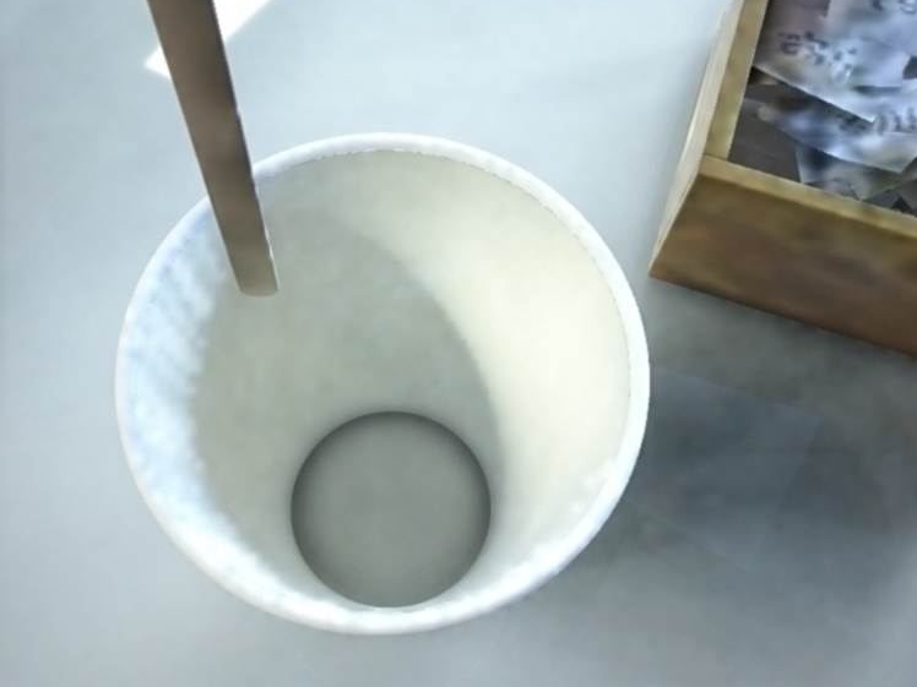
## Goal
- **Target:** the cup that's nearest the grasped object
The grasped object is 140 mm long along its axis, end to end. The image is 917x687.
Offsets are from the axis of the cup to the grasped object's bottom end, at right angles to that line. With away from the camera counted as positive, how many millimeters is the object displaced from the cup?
12 mm

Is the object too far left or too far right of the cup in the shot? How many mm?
Left, 18 mm

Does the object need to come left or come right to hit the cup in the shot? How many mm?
Right, 18 mm

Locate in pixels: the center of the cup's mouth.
(386, 359)

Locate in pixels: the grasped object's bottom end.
(260, 293)

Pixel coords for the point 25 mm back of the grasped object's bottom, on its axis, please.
(240, 221)

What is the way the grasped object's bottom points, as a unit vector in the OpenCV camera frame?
[-0.07, 0.37, 0.93]

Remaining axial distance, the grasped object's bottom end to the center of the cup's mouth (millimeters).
6 mm

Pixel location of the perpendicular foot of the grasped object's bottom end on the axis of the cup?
(385, 346)

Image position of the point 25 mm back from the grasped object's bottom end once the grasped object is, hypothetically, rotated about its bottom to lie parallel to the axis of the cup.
(239, 221)

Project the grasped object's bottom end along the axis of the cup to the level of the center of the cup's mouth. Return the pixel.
(264, 308)
